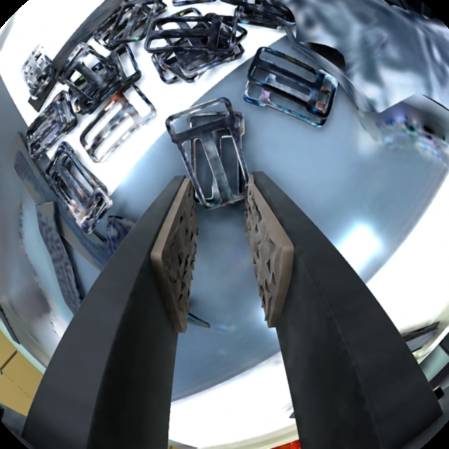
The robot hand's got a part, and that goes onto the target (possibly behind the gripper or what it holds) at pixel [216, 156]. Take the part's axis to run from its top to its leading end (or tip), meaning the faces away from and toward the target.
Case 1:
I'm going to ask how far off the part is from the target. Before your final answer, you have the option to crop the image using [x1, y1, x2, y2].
[100, 80, 300, 280]
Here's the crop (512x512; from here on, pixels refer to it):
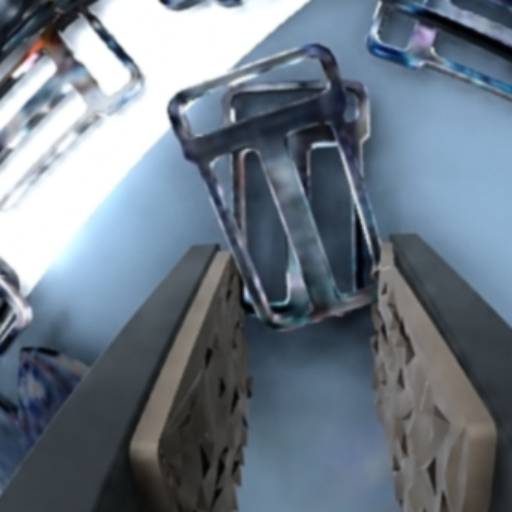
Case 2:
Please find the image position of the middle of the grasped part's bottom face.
[289, 193]
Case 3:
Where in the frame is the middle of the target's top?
[297, 196]
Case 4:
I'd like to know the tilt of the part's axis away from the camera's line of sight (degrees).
10
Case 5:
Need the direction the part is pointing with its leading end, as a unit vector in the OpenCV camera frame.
[-0.04, -0.49, 0.87]
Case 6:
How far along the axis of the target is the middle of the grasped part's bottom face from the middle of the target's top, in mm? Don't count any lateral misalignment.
Can't tell exactly from nearly end-on: probably 2 to 13 mm. A side view would help.
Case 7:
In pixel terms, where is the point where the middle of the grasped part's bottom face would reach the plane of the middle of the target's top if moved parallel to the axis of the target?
[292, 197]
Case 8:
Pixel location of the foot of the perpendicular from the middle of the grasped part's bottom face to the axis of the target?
[295, 192]
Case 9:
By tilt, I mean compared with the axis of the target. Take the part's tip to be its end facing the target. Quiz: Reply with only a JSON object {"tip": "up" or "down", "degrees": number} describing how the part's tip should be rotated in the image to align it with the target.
{"tip": "down", "degrees": 15}
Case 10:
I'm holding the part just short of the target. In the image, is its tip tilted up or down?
Up
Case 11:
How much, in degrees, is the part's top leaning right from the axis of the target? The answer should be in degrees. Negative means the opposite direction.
+2
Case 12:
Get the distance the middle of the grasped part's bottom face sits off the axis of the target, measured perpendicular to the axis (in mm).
1
